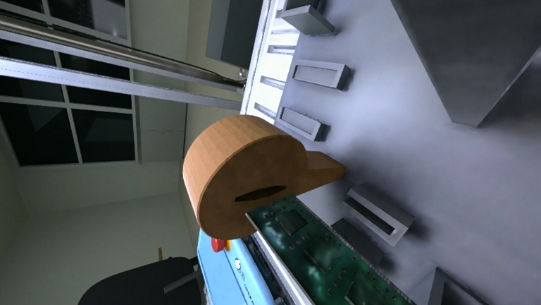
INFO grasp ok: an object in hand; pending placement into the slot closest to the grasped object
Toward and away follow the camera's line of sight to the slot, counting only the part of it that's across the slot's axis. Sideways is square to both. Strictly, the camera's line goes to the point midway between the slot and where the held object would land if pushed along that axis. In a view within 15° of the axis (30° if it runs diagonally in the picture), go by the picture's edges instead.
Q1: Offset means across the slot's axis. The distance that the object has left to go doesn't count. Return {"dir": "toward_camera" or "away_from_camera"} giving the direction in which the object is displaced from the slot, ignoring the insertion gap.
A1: {"dir": "toward_camera"}
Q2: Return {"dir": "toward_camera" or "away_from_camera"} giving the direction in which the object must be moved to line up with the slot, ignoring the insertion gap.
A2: {"dir": "away_from_camera"}
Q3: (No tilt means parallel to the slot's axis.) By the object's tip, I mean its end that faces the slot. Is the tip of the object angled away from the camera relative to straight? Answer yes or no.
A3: no
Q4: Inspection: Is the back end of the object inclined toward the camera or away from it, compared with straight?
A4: The back end is inclined 4° away from the camera.
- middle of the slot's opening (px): [264, 192]
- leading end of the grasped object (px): [272, 202]
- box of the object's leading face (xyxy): [245, 193, 292, 214]
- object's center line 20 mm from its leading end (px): [305, 237]
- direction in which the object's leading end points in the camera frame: [-0.63, -0.48, 0.61]
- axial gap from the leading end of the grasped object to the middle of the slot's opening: 9.1 mm
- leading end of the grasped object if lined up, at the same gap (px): [274, 205]
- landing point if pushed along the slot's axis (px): [261, 190]
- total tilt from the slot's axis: 5°
